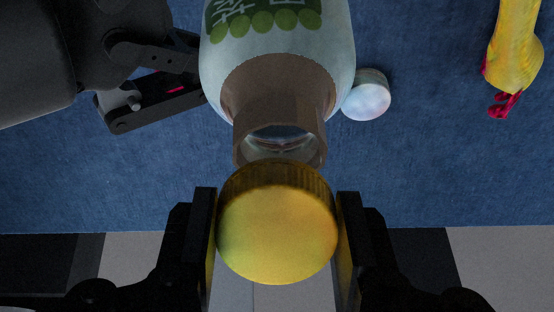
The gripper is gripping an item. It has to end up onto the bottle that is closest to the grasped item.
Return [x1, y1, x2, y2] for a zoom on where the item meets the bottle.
[160, 62, 410, 312]
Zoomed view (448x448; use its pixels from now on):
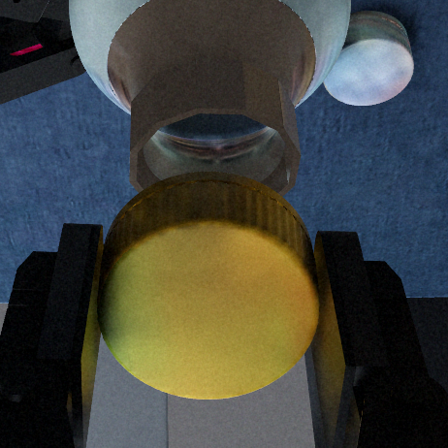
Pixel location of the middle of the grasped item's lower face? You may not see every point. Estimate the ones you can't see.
[207, 262]
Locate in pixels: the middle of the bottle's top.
[214, 169]
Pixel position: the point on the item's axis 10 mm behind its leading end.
[208, 293]
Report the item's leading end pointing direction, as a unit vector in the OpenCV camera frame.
[-0.01, -0.47, 0.88]
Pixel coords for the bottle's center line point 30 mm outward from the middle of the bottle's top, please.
[221, 296]
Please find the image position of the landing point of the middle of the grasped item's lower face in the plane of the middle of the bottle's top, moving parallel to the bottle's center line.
[204, 188]
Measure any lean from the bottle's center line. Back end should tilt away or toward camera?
away
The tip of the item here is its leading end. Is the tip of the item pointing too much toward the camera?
No
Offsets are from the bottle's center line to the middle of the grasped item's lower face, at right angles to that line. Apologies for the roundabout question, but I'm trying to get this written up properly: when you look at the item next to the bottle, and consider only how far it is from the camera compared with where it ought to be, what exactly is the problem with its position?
It's too far from the camera
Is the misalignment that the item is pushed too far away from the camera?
Yes
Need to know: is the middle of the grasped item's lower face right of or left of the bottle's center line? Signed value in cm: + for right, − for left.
-0.22
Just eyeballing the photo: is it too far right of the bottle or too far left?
It's too far left.
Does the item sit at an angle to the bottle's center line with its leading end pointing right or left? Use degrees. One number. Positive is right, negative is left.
1
